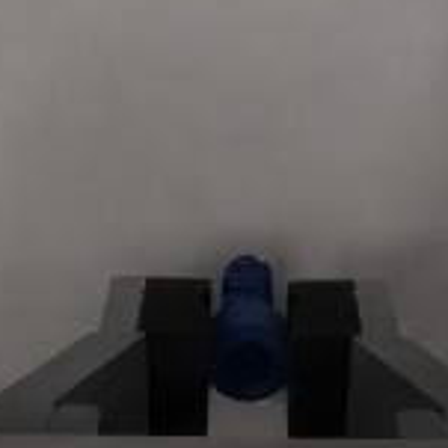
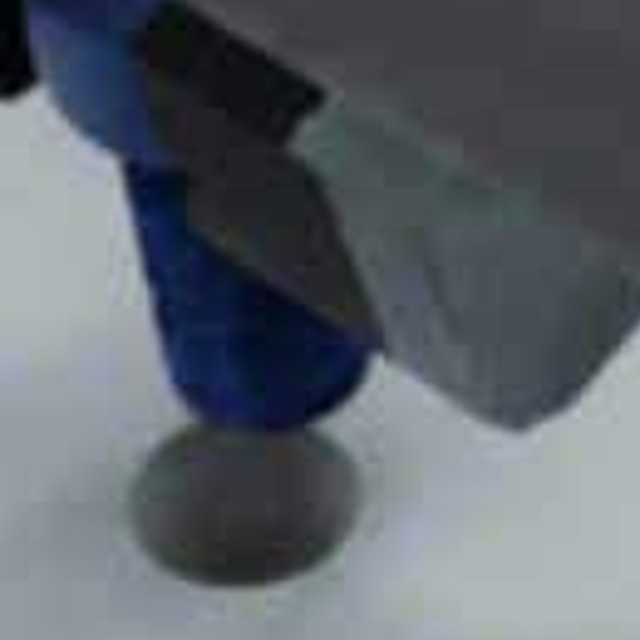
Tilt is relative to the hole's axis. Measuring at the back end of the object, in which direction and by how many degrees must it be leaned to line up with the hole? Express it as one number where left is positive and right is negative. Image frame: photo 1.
+4.0°

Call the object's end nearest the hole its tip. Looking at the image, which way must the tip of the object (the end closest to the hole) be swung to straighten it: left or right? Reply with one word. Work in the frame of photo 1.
right

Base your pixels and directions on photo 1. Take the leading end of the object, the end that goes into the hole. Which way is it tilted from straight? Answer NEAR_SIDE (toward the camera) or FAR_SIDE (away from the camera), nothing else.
NEAR_SIDE

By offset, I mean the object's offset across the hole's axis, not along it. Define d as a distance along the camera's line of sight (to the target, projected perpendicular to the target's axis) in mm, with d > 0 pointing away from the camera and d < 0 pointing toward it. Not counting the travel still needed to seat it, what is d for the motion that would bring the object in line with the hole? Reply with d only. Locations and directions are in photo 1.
2.2
